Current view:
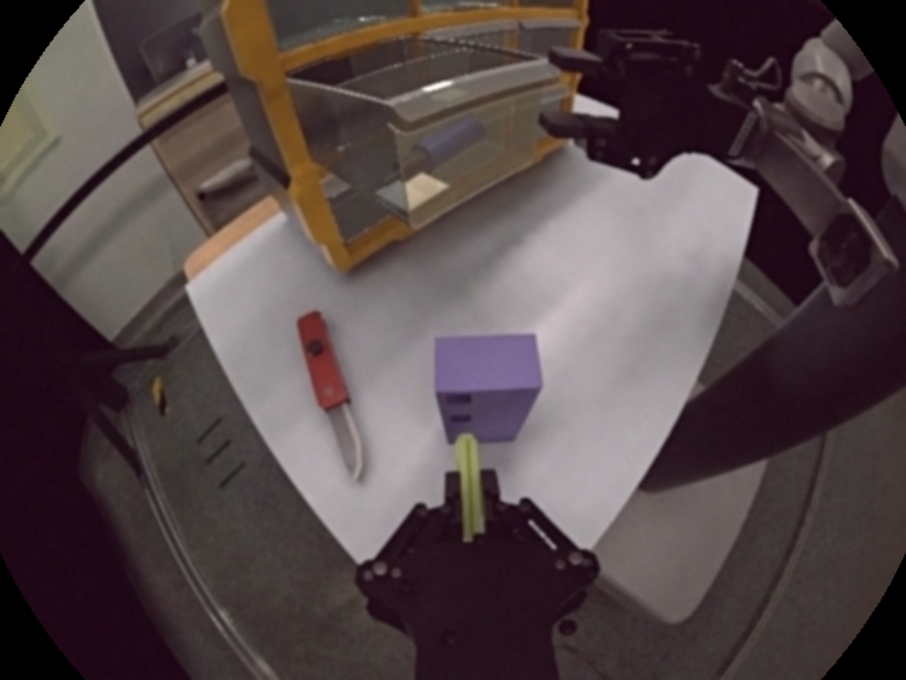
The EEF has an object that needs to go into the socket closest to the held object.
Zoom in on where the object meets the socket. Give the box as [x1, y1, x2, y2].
[370, 390, 530, 550]
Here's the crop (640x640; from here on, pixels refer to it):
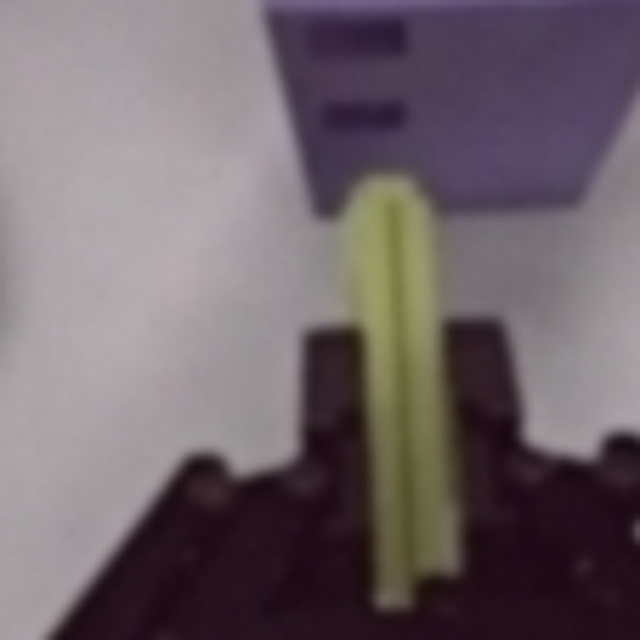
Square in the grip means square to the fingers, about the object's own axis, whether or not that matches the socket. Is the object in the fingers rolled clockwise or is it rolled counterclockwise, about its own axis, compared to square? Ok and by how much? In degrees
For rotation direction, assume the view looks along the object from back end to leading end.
Unclear from this view: probably between 23 degrees clockwise and 8 degrees counterclockwise. I'd look again from closer, or from another side.
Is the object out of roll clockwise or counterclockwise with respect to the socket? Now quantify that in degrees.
Hard to tell from this view: probably between 18 degrees clockwise and 13 degrees counterclockwise. A closer look or another angle would help.
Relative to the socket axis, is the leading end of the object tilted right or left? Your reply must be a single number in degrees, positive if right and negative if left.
-1
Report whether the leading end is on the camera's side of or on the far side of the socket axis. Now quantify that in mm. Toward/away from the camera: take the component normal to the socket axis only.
Can't tell exactly from this view: probably between 4.0 mm to the camera's side and 8.0 mm to the far side. A closer look or another angle would help.
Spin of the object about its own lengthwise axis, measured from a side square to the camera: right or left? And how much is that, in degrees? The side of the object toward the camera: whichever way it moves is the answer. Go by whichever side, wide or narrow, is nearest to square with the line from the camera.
Hard to tell from this view: probably between 9 degrees left and 22 degrees right. I'd look again from closer, or from another side.
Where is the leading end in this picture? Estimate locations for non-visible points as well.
x=382, y=184
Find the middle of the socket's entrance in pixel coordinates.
x=361, y=116
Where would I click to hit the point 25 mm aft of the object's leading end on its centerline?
x=391, y=366
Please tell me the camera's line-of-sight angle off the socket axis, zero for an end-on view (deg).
73
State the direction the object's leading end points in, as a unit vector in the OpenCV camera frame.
[-0.04, -0.88, 0.48]
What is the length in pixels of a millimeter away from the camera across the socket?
2.1
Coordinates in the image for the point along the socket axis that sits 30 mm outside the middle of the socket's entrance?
x=367, y=330
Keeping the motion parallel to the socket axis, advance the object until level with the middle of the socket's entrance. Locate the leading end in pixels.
x=380, y=114
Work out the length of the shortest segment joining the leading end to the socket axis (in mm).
2.7
